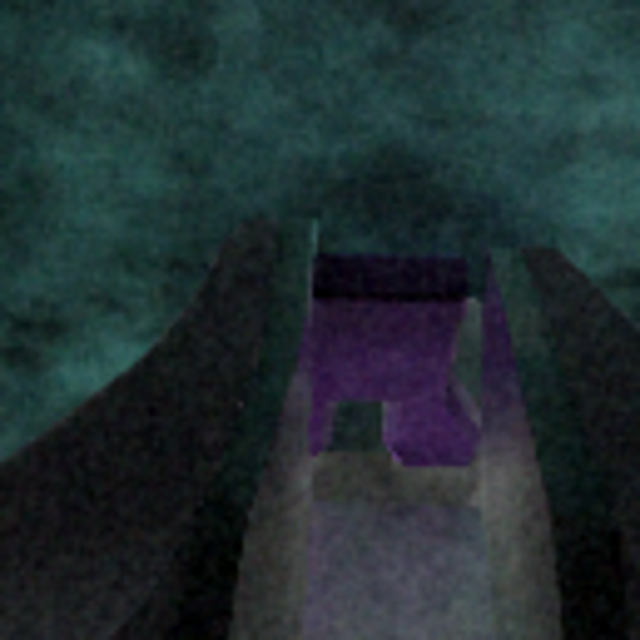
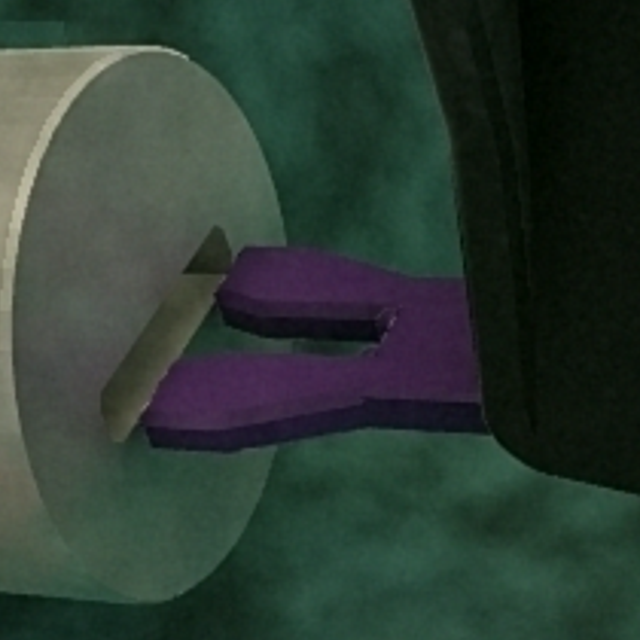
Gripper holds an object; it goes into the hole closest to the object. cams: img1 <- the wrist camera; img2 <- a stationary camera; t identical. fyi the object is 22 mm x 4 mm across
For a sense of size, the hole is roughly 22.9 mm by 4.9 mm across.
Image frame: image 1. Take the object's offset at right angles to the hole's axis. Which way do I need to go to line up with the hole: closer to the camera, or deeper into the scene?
Closer to the camera.
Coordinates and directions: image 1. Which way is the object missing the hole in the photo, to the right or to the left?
It's missing it to the left.
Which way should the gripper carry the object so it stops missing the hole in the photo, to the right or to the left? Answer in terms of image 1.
It should carry it to the right.
